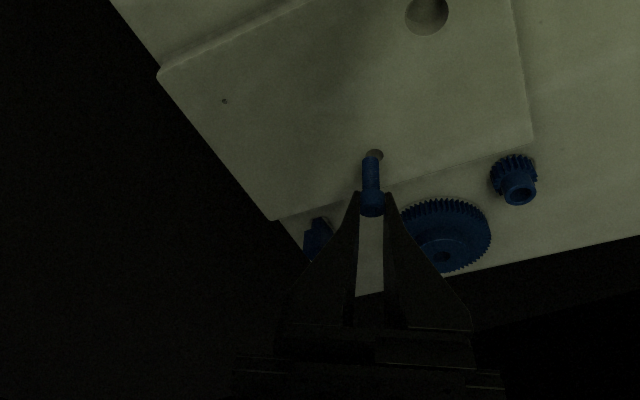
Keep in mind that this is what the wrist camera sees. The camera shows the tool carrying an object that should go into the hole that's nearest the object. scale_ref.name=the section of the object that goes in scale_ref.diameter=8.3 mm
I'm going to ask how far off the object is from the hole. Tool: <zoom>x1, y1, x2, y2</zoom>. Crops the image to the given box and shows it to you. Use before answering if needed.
<zoom>330, 100, 450, 220</zoom>
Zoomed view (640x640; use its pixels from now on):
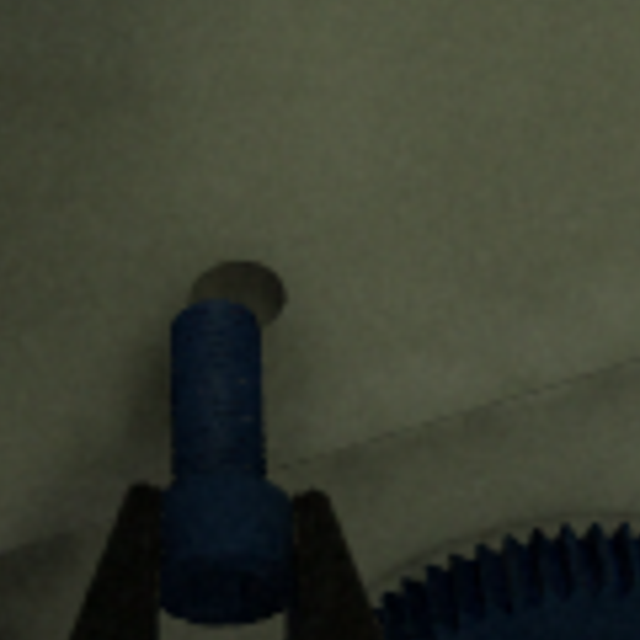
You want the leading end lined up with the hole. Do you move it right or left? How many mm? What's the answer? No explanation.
Right, 2.2 mm
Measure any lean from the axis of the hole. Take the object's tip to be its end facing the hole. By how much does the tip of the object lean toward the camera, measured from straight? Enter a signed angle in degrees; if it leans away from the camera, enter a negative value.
13°
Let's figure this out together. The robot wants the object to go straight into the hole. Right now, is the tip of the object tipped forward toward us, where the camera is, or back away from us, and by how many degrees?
Forward toward us, 13 degrees.
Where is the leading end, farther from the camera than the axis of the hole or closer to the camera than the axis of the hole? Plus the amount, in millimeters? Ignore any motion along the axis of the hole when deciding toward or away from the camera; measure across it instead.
Closer, 5.1 mm
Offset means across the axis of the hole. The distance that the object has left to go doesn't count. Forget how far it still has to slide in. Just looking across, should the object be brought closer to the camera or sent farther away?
farther away
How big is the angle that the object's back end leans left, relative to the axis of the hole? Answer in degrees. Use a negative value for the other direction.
1
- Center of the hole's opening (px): (237, 299)
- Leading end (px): (215, 327)
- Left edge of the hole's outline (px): (189, 303)
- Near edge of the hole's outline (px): (235, 262)
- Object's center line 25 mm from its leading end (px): (223, 560)
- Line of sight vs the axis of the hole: 39°
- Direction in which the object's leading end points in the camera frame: [0.03, -0.85, 0.53]
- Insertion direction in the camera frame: [0.05, -0.70, 0.71]
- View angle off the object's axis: 53°
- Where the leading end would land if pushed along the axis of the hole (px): (211, 259)
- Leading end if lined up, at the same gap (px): (241, 368)
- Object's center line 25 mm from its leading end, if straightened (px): (226, 517)
